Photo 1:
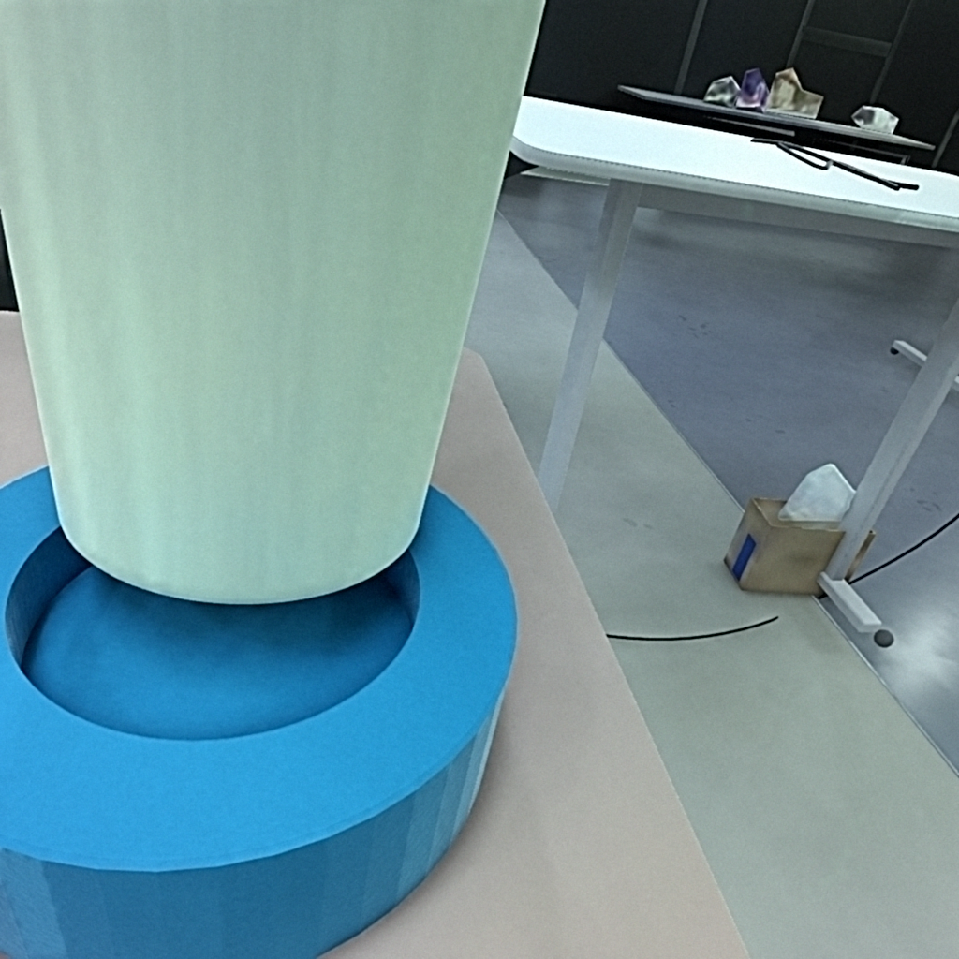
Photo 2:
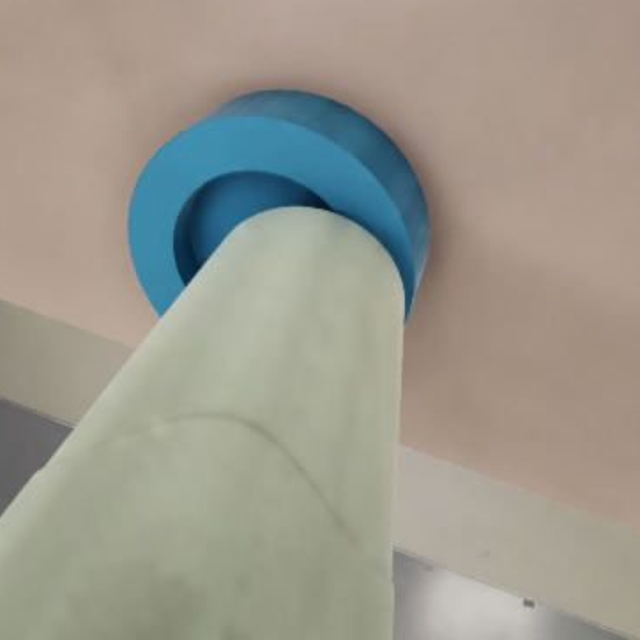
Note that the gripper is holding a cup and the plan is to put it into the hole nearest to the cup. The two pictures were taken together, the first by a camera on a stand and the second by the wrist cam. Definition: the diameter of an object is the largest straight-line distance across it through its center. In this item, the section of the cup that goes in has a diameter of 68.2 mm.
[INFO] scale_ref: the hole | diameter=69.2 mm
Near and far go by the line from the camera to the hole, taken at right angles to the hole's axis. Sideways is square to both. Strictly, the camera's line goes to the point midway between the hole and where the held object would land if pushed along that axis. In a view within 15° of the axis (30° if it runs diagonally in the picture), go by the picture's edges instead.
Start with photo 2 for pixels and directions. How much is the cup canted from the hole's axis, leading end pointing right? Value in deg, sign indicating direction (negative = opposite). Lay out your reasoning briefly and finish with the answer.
Leading end at [307, 290]
50 mm back along its center line: [272, 386]
If it were straight, that would be at [255, 377]
The difference has a component of 19.3 px right
At about 3.52 px/mm, that's 19.3 / 3.52 = 5.5 mm
Its back end leans asin(5.5 / 50) = 6° that way, so its leading end points left
Answer: -6
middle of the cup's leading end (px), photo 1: [252, 507]
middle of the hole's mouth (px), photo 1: [229, 578]
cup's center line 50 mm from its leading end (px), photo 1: [261, 250]
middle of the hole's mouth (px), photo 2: [263, 263]
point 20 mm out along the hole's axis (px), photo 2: [242, 291]
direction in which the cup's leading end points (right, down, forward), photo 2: [0.19, -0.46, 0.87]
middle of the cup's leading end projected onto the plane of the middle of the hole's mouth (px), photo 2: [309, 286]
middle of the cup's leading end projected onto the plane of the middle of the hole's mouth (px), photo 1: [252, 519]
